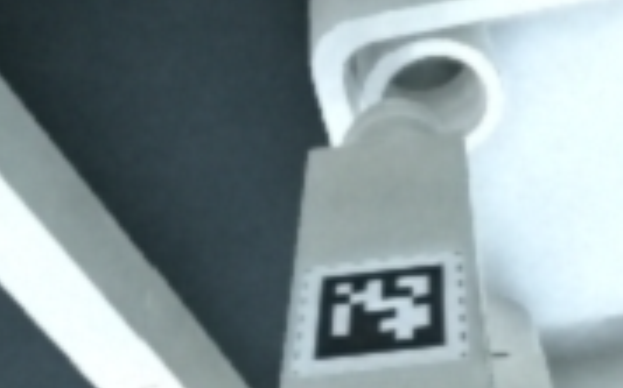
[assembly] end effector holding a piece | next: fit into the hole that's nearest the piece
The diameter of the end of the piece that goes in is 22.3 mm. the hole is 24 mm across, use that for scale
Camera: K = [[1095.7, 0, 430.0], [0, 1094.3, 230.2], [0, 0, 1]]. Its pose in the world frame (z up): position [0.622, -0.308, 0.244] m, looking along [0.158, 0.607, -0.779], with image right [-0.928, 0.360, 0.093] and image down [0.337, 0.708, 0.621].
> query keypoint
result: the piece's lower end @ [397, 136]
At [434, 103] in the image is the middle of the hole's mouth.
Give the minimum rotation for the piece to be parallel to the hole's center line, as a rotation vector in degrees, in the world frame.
[-4, -2, 0]
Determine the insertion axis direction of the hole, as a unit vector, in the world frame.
[0.00, 0.00, -1.00]
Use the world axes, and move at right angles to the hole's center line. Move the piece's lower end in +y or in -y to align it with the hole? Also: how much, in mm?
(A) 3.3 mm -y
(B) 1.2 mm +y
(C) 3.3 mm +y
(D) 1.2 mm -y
C
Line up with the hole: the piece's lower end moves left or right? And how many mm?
9.4 mm right
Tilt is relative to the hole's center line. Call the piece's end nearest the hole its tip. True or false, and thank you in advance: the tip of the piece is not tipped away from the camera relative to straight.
False
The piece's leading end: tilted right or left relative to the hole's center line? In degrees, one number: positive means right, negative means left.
+3.4
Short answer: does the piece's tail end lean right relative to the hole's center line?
No
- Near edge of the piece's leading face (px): [390, 96]
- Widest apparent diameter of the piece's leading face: 92 px
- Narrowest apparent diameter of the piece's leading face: 79 px
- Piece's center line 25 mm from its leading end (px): [397, 201]
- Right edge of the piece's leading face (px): [442, 131]
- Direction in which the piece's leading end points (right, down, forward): [-0.03, -0.58, 0.81]
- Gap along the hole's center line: 12.6 mm
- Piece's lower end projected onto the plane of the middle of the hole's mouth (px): [393, 106]
